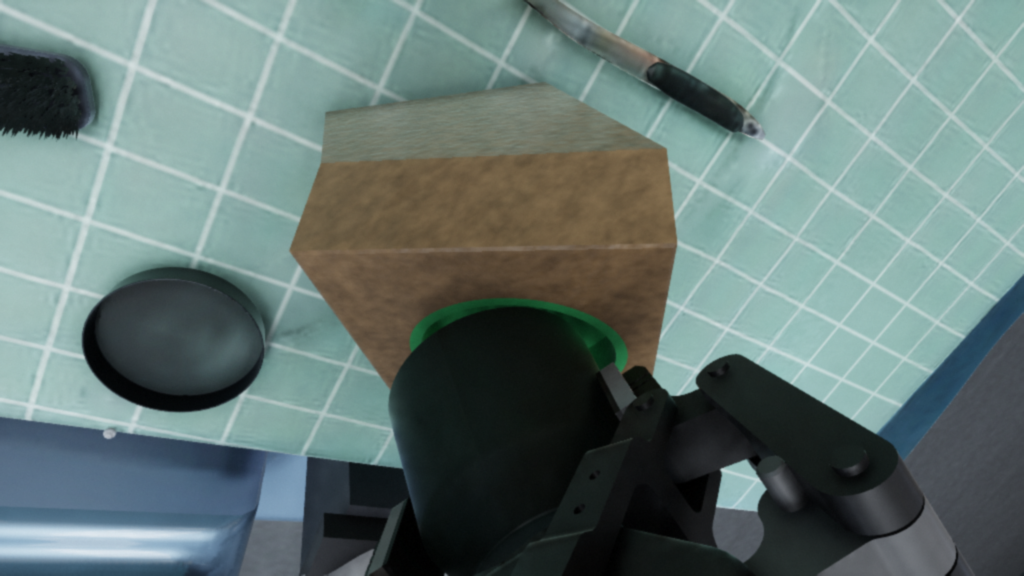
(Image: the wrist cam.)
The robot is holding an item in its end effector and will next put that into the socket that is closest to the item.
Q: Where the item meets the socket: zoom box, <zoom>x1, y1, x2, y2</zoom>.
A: <zoom>310, 50, 800, 540</zoom>
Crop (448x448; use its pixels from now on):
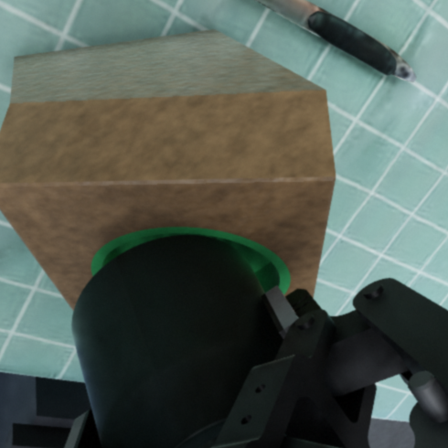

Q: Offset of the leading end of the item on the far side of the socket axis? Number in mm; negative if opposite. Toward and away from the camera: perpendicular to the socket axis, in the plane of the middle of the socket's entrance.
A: -9

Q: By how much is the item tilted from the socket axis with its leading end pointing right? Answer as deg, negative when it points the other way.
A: -20

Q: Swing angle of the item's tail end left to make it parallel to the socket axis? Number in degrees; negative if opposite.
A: 20

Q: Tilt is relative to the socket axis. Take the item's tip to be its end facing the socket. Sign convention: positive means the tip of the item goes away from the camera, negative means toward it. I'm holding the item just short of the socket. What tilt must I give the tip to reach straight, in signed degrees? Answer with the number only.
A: -24

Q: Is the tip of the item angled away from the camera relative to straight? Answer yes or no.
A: yes

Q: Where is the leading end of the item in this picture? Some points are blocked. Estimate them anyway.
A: (168, 313)

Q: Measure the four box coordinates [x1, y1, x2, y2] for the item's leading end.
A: [71, 234, 256, 379]

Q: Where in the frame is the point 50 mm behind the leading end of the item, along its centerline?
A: (209, 418)

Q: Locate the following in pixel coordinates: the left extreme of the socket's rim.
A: (101, 273)

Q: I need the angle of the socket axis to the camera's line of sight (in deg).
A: 63°

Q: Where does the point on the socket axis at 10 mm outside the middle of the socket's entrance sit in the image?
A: (188, 301)

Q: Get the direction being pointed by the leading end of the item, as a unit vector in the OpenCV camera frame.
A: [-0.29, -0.54, 0.79]

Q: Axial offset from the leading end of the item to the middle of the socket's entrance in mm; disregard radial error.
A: 20 mm

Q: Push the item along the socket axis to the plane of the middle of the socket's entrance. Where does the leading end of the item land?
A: (172, 268)

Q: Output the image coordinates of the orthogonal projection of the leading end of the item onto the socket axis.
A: (186, 324)
